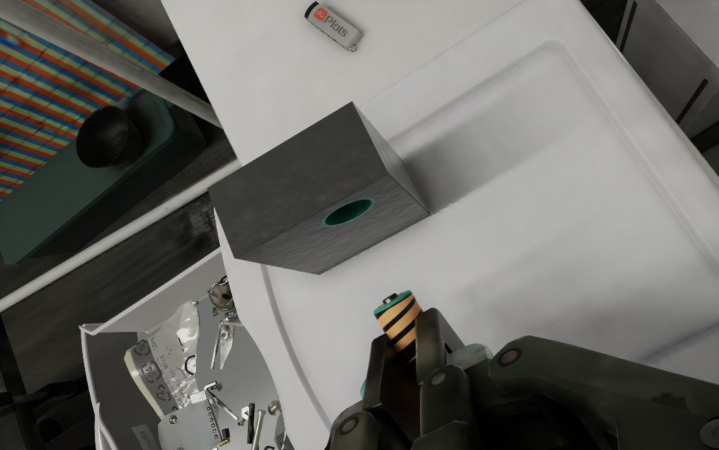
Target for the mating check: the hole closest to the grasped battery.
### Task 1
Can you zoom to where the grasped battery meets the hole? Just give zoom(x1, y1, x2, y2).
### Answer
zoom(260, 150, 490, 380)
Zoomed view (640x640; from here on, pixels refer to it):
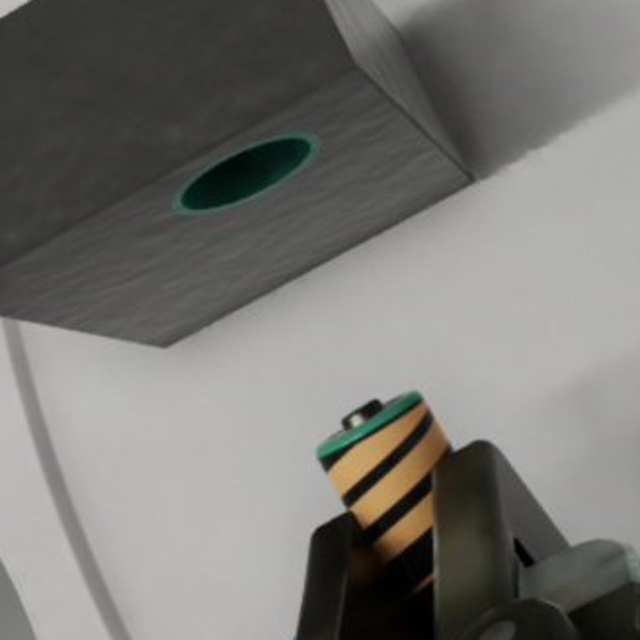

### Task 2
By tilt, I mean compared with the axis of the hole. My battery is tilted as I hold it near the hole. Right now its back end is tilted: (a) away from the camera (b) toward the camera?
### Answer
a

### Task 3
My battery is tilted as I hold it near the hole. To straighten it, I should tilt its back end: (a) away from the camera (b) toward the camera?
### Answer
b

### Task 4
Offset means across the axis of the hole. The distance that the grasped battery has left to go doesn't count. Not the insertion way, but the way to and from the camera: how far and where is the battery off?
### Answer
4.7 mm too close to the camera

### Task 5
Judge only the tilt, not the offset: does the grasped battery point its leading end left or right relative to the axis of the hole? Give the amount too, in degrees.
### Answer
Left, 6°

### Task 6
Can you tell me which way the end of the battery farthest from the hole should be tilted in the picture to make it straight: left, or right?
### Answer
Left

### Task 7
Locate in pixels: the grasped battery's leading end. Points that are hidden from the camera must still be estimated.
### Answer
(358, 408)

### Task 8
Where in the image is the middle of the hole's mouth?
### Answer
(246, 174)

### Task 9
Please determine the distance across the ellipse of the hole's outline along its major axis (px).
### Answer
141 px

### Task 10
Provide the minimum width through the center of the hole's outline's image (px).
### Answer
43 px

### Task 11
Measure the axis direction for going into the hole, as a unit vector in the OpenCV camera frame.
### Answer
[-0.41, -0.87, 0.28]

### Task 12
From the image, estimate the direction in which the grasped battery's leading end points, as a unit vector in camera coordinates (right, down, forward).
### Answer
[-0.51, -0.86, 0.08]

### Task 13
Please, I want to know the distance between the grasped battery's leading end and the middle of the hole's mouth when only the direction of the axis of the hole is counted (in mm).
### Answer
33.0 mm

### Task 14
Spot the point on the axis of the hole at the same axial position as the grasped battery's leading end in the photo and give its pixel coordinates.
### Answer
(358, 415)

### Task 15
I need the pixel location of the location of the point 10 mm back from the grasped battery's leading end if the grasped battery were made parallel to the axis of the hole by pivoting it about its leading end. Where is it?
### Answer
(396, 488)

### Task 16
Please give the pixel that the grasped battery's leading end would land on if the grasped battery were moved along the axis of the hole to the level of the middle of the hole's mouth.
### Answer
(244, 162)

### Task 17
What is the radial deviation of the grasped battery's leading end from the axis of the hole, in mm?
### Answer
4.7 mm

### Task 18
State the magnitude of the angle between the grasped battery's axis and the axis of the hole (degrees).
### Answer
13°
